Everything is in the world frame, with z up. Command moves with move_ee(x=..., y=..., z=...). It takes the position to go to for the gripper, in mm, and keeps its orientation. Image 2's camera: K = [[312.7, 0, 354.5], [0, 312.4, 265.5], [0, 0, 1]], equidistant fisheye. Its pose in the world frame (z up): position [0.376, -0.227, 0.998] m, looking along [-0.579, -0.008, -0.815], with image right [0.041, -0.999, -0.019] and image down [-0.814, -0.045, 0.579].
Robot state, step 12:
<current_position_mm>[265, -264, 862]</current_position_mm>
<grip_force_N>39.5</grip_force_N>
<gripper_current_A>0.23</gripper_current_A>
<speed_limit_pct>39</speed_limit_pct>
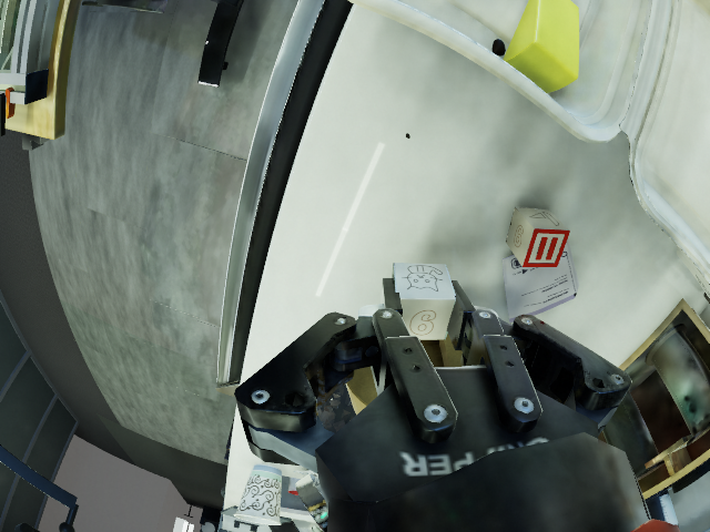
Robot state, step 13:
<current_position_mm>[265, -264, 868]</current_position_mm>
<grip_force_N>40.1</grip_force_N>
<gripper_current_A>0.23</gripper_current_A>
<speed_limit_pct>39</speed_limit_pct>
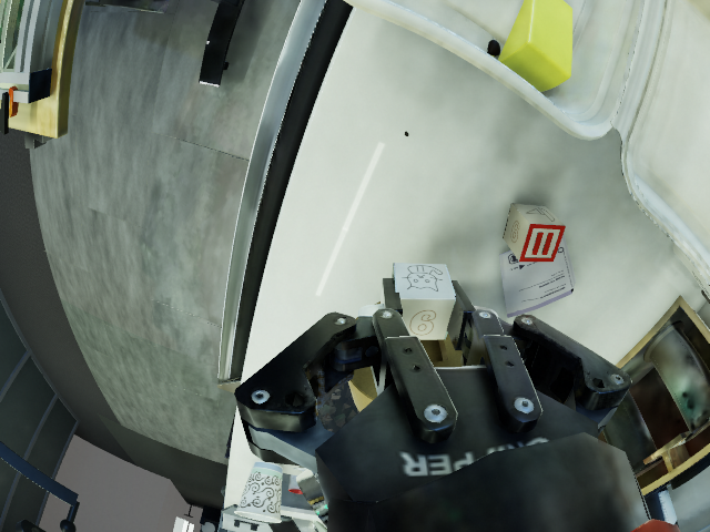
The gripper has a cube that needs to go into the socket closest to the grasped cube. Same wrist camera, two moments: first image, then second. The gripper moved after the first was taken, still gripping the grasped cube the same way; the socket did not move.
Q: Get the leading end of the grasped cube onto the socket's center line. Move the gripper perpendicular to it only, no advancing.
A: move_ee(x=265, y=-265, z=864)

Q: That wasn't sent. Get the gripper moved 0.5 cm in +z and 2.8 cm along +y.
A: move_ee(x=265, y=-236, z=873)

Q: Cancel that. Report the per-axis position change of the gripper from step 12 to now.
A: [0, 0, 6]
